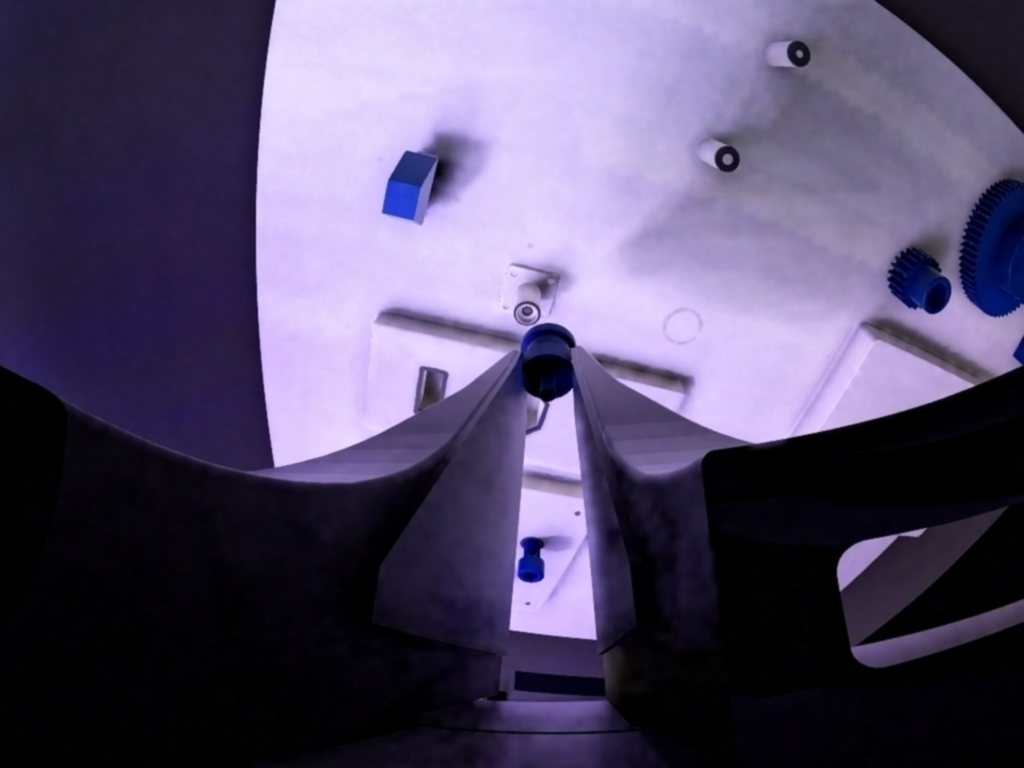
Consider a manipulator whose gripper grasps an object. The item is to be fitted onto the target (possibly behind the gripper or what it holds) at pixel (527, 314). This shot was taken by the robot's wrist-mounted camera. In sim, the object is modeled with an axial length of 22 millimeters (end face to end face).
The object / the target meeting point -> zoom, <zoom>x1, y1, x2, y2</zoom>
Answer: <zoom>450, 250, 610, 410</zoom>
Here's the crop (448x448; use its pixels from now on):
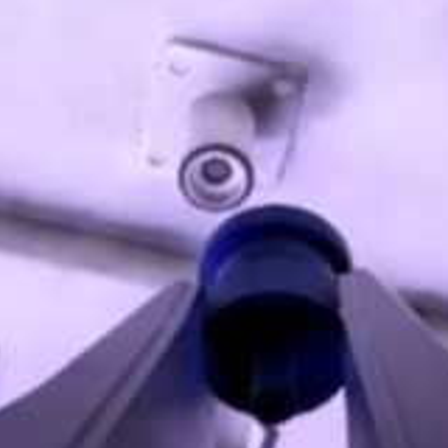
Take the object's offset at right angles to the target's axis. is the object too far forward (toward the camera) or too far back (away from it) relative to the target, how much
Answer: too far forward, 2.5 mm
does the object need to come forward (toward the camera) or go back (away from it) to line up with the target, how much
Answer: back, 2.5 mm
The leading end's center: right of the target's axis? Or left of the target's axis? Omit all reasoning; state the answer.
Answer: Right
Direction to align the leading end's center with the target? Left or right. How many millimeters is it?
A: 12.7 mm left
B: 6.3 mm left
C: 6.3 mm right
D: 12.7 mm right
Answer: B
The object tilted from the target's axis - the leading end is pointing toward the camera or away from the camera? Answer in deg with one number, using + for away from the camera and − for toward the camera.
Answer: -1
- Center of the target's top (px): [216, 180]
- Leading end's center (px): [276, 269]
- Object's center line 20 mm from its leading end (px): [277, 397]
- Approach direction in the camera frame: [0.05, -0.58, 0.81]
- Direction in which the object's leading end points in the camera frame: [0.06, -0.59, 0.80]
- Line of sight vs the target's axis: 27°
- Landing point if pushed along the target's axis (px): [273, 160]
